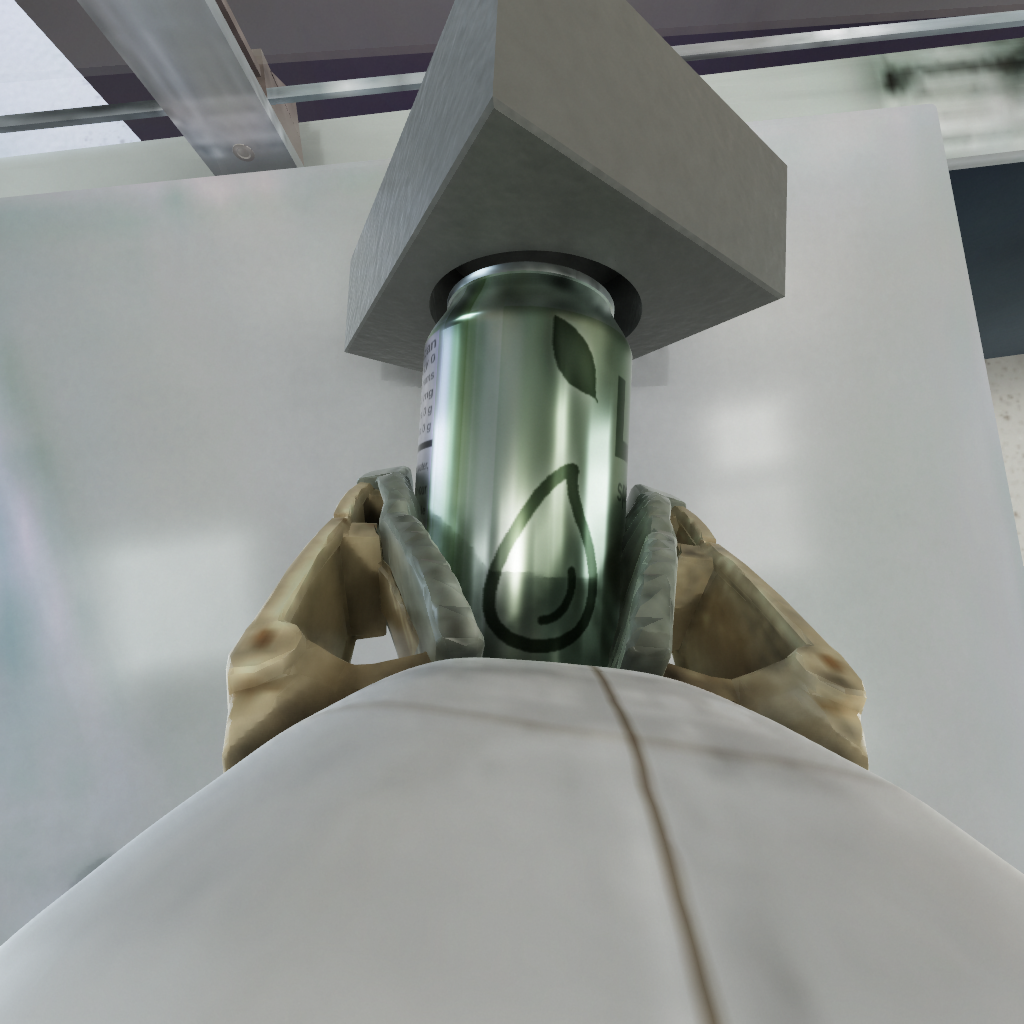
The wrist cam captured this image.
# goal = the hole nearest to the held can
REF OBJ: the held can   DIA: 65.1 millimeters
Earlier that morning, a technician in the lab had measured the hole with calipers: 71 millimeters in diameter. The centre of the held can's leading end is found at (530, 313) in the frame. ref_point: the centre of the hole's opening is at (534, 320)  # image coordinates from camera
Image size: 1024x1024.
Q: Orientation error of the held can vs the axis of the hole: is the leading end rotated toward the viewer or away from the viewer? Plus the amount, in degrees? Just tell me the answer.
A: 0°
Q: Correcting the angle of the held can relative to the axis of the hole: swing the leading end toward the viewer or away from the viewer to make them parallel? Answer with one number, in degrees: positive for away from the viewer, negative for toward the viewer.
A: 0
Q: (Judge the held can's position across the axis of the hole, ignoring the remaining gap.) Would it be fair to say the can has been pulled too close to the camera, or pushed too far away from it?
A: pulled
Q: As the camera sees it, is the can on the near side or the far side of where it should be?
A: the near side
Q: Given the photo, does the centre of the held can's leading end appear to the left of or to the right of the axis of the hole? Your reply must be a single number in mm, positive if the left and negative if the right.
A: +1.5
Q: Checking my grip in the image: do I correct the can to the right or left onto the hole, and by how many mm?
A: Right, 1.5 mm
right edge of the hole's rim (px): (638, 323)
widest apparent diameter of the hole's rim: 212 px
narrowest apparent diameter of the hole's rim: 111 px
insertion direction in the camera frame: [0.05, -1.00, 0.05]
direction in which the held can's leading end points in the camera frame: [0.05, -1.00, 0.05]
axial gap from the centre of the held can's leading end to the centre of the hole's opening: 2.1 mm
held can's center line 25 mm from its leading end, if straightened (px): (526, 389)
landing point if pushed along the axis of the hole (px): (530, 306)
